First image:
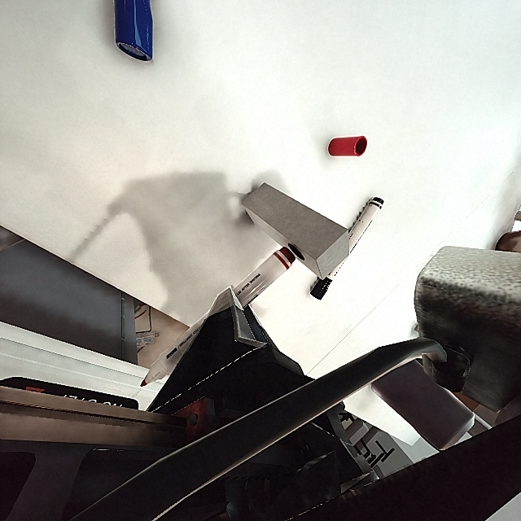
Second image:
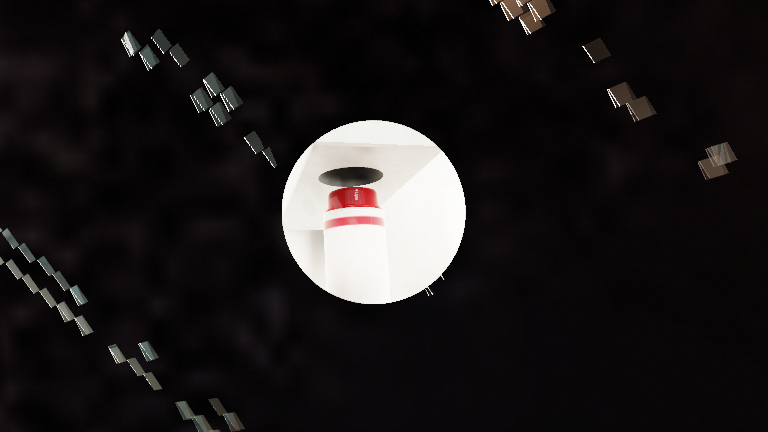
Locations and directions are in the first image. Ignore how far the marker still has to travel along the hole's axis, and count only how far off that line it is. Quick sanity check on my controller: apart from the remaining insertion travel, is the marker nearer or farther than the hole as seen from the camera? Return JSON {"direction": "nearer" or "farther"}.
{"direction": "farther"}

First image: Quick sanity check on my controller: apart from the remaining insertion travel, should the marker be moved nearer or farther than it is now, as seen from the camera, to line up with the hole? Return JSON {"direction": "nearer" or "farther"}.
{"direction": "nearer"}

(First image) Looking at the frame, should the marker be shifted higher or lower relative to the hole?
Lower
